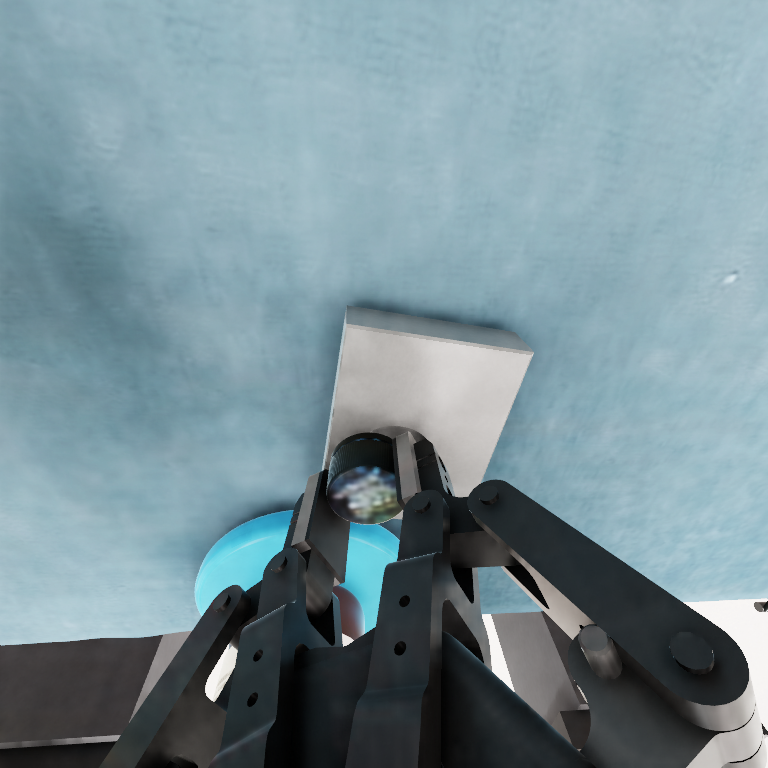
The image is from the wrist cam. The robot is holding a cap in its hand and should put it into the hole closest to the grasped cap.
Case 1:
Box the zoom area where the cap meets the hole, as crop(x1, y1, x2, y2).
crop(260, 350, 500, 590)
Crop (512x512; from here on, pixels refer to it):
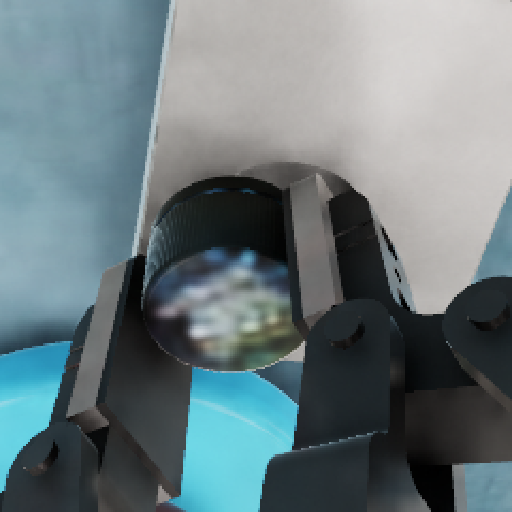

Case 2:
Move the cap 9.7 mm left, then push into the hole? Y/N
No. That move goes the wrong way. Shift the cap 9.7 mm right. Then guide it straight in.
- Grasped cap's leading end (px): [231, 239]
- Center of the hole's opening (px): [283, 233]
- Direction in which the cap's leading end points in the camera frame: [-0.06, -0.49, 0.87]
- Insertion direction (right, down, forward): [-0.07, -0.49, 0.87]

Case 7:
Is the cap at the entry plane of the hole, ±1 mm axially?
Yes
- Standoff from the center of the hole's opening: 0.5 mm
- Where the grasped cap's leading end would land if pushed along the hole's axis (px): [231, 237]
